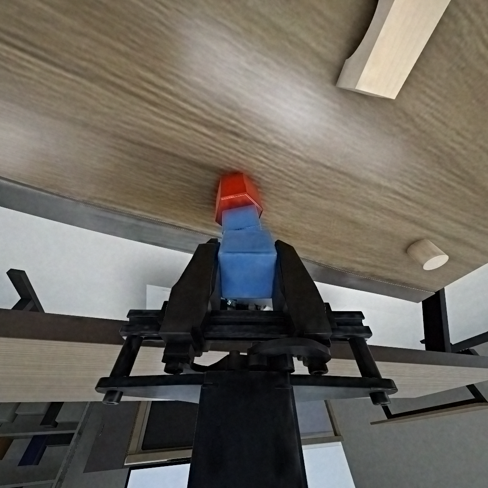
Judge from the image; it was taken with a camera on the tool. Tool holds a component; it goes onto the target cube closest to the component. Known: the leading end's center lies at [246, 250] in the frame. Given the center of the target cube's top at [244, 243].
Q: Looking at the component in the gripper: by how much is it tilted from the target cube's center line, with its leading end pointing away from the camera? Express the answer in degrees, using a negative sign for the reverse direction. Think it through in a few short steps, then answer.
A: If it were straight, the component would be seen about 44° from end-on
It's seen about 28° from end-on
Its rear end leans 44 - 28 = 16° toward the camera, so its leading end points away from the camera
Answer: 16

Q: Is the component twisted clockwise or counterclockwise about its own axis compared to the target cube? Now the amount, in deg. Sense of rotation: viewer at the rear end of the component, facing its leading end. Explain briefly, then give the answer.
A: Across its leading end, its midline runs from [224, 250] to [268, 250]
Matched to the target cube, that would run from [224, 254] to [268, 247]
So it's rolled about 11° clockwise
Answer: Clockwise, 11°

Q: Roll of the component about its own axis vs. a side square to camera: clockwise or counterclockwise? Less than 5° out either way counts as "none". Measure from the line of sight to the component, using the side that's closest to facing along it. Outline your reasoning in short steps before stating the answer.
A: Across its leading end, its midline runs from [224, 250] to [268, 250]
Square to the camera, that would run from [224, 251] to [268, 250]
So it's rolled about 2° clockwise
Answer: none

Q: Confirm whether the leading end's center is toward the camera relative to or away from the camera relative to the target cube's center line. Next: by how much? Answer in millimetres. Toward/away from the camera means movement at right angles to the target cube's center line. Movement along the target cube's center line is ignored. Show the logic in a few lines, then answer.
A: Leading end at [246, 250], target cube at [244, 243]
Gap along the axis ≈ 16.2 mm
Pushed straight on, it lands at [244, 235]
Its miss has a component of 8.4 px toward the camera
Scale that way ≈ 1.02 px/mm
Offset = 8.4 / 1.02 = 8.2 mm
Answer: Toward, 8.2 mm
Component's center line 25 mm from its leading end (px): [247, 272]
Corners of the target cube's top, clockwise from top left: [221, 232], [260, 224], [265, 254], [230, 260]
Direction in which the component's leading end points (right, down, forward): [0.00, -0.44, 0.90]
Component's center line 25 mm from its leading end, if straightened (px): [250, 281]
